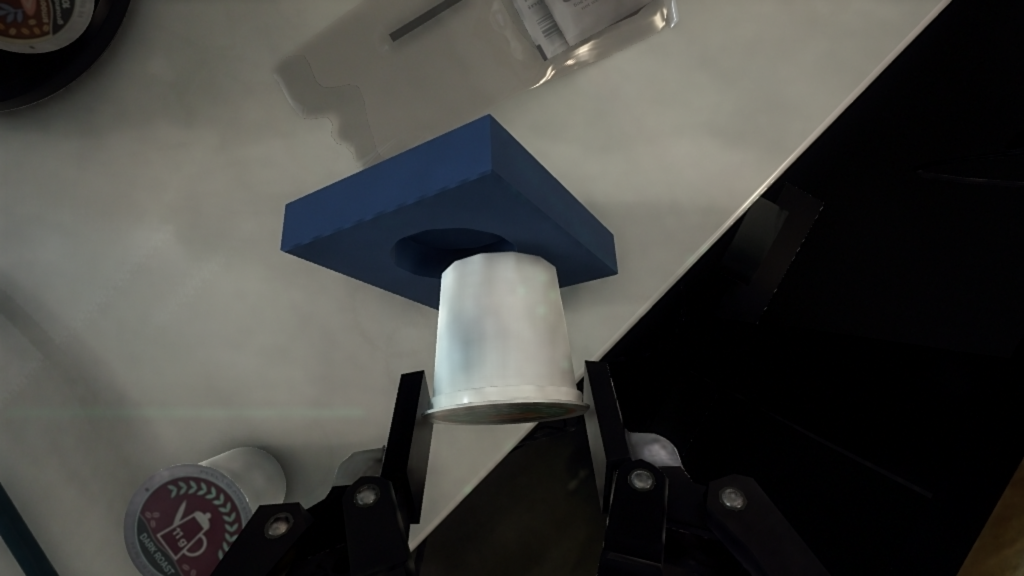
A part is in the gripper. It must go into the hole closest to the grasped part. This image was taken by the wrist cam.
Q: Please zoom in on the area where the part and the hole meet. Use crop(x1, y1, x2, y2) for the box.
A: crop(340, 90, 730, 480)
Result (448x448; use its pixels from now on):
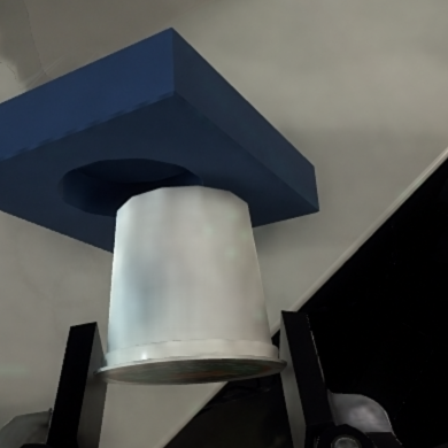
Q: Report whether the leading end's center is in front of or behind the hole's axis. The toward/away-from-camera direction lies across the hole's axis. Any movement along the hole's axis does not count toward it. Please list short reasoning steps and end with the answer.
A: Leading end at (182, 211), hole at (131, 191)
Gap along the axis ≈ 2.6 mm
Pushed straight in, it lands at (182, 202)
Its miss has a component of 12.1 px away from the viewer
Scale that way ≈ 1.41 px/mm
Offset = 12.1 / 1.41 = 8.6 mm
Final answer: Behind
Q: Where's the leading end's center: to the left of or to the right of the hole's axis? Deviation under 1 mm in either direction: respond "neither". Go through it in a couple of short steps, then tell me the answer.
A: Leading end at (182, 211), hole at (131, 191)
Gap along the axis ≈ 2.6 mm
Pushed straight in, it lands at (182, 202)
Its miss has a component of 50.8 px to the right
Scale that way ≈ 3.59 px/mm
Offset = 50.8 / 3.59 = 14.2 mm
Final answer: Right
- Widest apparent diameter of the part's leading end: 130 px
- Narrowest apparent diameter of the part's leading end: 48 px
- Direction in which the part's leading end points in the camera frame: [-0.05, -0.94, 0.35]
